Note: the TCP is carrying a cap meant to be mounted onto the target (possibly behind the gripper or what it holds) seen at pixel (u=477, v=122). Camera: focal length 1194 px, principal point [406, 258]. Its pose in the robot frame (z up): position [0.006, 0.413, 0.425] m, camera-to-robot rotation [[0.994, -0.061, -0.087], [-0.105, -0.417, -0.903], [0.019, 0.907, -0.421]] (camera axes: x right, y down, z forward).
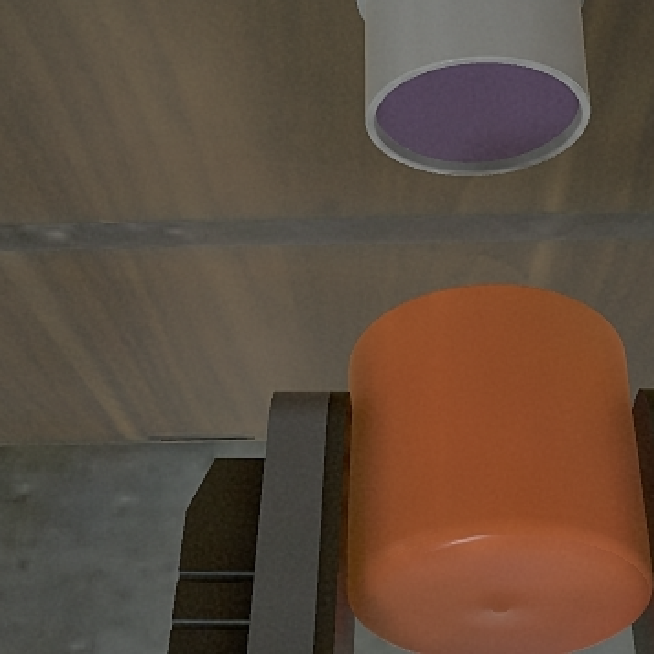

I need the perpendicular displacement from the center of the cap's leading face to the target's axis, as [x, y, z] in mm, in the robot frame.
[0.3, -1.8, 0.0]
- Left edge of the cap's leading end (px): [349, 376]
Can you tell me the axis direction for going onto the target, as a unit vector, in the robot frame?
[0.00, 0.00, -1.00]
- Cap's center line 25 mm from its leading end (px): [500, 610]
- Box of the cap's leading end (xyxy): [349, 282, 624, 441]
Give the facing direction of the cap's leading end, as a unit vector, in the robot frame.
[-0.02, -0.26, -0.96]
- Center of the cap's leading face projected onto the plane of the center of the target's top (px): [473, 113]
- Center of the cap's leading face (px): [486, 369]
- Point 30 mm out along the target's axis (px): [490, 379]
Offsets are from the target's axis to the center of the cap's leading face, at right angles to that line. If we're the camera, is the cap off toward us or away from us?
toward us
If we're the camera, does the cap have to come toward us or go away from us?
away from us
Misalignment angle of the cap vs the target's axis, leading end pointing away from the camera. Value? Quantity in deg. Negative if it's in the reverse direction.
15
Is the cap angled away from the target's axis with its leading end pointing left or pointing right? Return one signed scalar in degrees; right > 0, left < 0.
0
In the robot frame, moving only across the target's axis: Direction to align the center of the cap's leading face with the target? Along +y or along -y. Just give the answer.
-y
